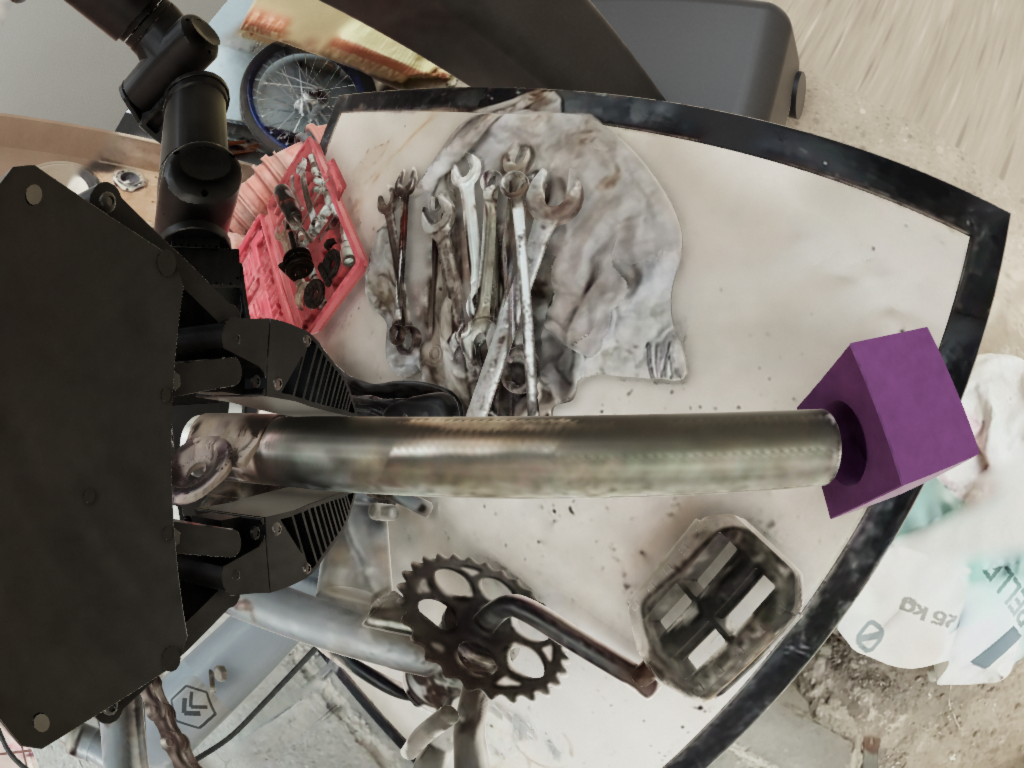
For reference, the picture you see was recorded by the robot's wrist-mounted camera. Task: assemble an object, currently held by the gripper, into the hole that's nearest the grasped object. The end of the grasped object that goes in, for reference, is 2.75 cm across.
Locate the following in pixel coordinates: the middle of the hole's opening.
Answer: [842, 443]

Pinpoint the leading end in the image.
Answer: [822, 447]

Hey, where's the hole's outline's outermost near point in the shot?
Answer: [864, 437]

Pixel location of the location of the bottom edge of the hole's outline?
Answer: [850, 486]

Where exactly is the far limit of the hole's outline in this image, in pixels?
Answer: [822, 449]

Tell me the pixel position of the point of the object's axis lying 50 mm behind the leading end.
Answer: [695, 454]

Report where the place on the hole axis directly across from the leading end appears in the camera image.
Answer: [825, 448]

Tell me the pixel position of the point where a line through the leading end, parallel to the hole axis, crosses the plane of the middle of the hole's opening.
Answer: [839, 442]

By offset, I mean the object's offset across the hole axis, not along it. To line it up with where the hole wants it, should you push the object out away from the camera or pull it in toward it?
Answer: Pull in

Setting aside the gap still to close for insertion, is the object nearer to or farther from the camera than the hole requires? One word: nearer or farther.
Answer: farther

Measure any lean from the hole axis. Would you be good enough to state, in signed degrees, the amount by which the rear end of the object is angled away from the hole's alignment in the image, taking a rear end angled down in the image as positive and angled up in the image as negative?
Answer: -9°
